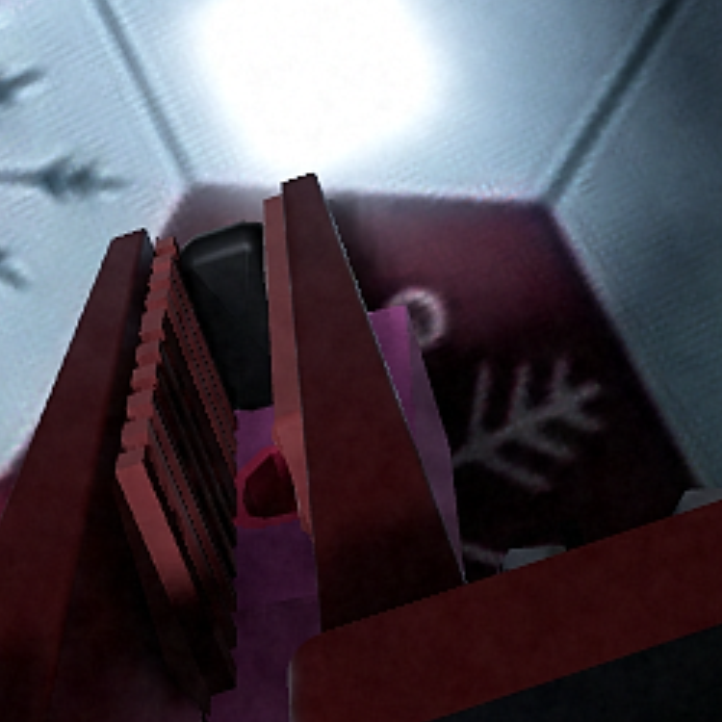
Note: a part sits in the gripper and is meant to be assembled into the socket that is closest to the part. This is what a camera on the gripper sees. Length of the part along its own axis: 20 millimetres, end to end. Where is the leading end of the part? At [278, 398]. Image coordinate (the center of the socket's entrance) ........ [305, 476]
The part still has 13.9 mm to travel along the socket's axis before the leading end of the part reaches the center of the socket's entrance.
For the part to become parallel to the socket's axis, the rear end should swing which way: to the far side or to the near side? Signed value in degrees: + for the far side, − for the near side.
-9
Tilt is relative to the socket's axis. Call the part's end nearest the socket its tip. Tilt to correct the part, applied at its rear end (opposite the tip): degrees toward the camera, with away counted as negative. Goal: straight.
9°
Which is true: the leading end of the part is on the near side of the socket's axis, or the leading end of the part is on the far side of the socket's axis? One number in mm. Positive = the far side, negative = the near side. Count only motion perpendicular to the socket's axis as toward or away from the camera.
-4.2
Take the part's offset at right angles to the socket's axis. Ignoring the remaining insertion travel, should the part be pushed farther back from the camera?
Yes.
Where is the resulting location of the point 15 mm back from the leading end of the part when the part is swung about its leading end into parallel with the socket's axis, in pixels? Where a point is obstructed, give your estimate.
[236, 281]
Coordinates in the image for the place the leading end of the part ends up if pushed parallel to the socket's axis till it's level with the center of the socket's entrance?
[315, 499]
